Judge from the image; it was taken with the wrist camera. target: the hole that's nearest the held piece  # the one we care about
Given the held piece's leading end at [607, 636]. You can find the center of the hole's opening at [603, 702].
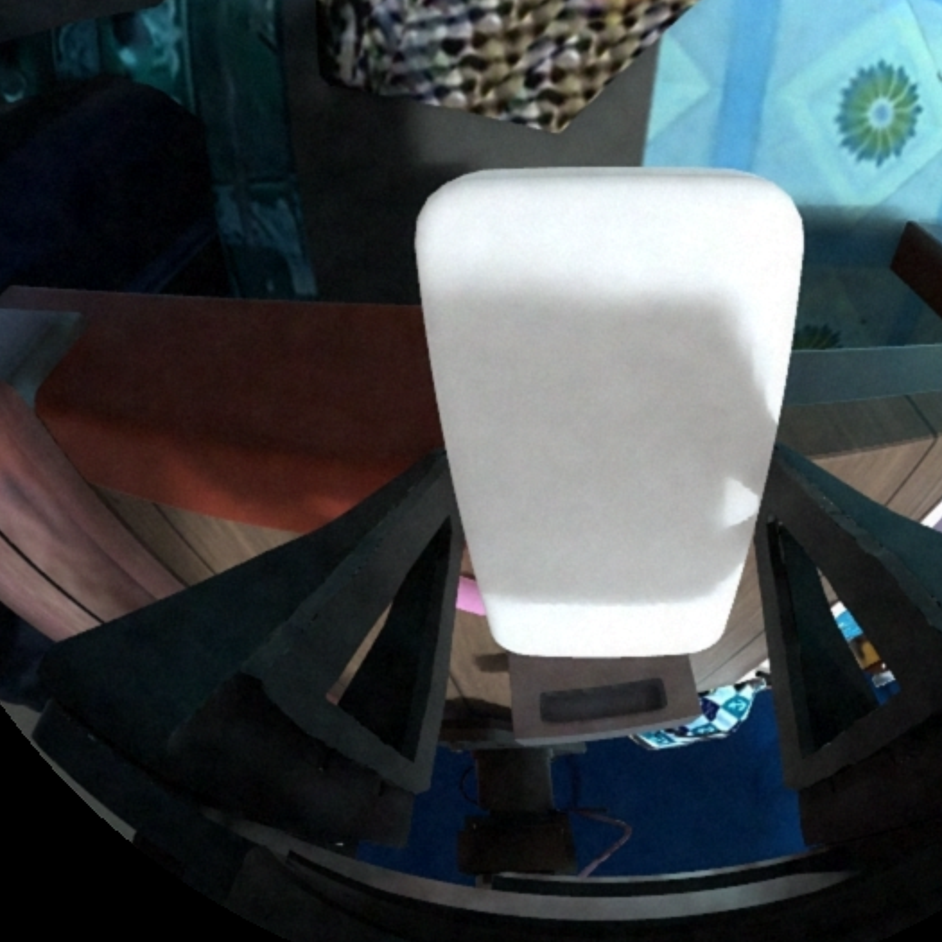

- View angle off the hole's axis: 9°

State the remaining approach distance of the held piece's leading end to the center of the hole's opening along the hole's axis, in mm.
Can't tell exactly from nearly end-on: about 108 to 135 mm. A side view would settle it.
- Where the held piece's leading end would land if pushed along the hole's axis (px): [603, 703]
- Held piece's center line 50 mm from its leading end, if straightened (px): [611, 561]

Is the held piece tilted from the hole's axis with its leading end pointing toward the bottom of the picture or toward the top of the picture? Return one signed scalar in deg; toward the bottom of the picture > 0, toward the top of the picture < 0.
13

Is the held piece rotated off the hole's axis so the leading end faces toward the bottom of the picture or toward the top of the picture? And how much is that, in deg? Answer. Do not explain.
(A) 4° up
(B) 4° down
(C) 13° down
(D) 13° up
C

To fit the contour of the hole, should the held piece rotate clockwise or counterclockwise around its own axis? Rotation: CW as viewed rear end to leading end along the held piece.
Counterclockwise

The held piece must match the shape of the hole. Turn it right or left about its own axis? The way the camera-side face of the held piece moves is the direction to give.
Right
